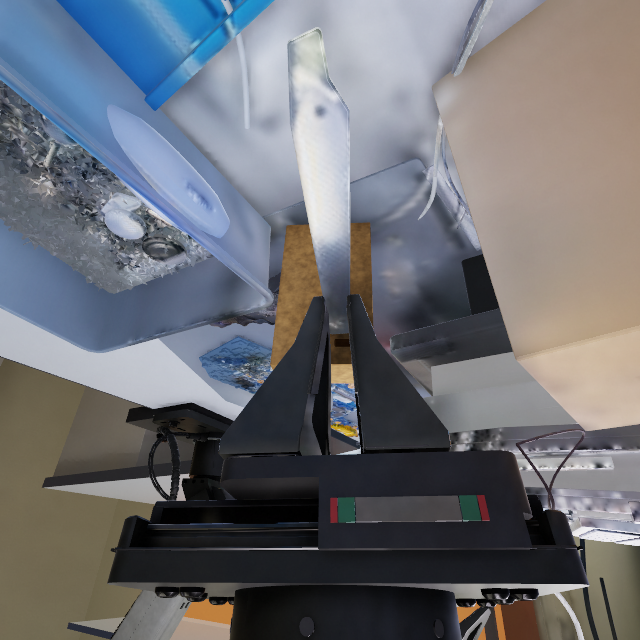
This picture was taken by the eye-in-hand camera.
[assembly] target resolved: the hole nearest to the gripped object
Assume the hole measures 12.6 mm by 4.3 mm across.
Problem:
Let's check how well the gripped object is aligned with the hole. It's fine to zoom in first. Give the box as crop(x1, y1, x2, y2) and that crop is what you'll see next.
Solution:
crop(290, 280, 390, 380)
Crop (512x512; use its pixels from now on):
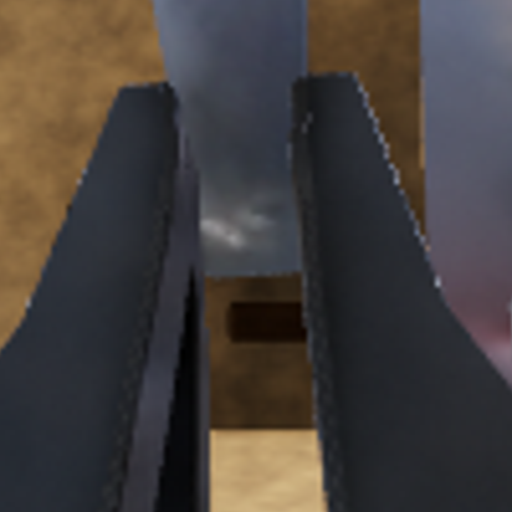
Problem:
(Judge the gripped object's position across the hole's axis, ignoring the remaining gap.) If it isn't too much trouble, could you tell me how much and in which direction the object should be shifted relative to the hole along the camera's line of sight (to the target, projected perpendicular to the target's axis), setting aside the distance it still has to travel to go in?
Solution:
1.8 mm away from the camera
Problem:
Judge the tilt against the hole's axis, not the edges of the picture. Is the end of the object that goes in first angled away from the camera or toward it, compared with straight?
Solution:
toward
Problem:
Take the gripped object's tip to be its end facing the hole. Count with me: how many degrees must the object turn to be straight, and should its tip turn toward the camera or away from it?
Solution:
6 degrees, away from the camera.
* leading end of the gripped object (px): (256, 269)
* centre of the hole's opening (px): (292, 321)
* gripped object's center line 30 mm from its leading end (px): (238, 45)
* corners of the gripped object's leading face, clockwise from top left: (203, 263), (309, 257), (310, 275), (203, 281)
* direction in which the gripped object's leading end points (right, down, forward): [0.09, 0.60, 0.79]
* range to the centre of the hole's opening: 19.5 cm
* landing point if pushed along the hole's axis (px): (263, 340)
